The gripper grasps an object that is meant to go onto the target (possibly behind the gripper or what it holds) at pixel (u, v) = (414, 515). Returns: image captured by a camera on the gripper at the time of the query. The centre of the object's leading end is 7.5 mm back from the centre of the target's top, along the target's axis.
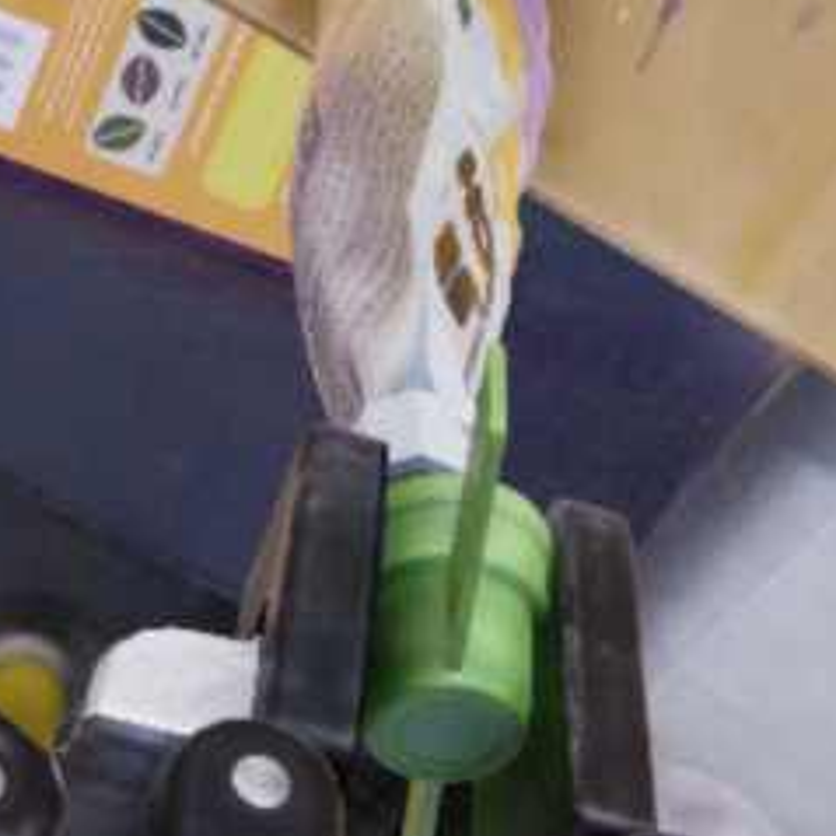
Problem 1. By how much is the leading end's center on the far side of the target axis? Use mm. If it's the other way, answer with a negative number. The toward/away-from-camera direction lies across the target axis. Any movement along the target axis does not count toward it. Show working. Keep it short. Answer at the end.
Leading end at (444, 543), target at (414, 515)
Gap along the axis ≈ 7.5 mm
Pushed straight on, it lands at (441, 497)
Its miss has a component of 16.2 px nearer to the camera
Scale that way ≈ 9.62 px/mm
Offset = 16.2 / 9.62 = 1.7 mm
So: -1.7
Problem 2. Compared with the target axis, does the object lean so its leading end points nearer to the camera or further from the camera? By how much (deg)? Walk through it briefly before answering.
If it were straight, the object would be seen about 33° from end-on
It's seen about 49° from end-on
Its back end leans 49 - 33 = 16° further from the camera, so its leading end points nearer to the camera
So: 16° nearer
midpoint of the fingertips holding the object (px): (432, 547)
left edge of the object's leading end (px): (338, 548)
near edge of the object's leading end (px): (438, 470)
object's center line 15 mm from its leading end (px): (446, 686)
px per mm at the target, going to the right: 11.2
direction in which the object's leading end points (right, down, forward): [-0.04, -0.64, 0.77]
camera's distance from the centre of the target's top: 18.5 cm
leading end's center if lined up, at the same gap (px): (416, 562)
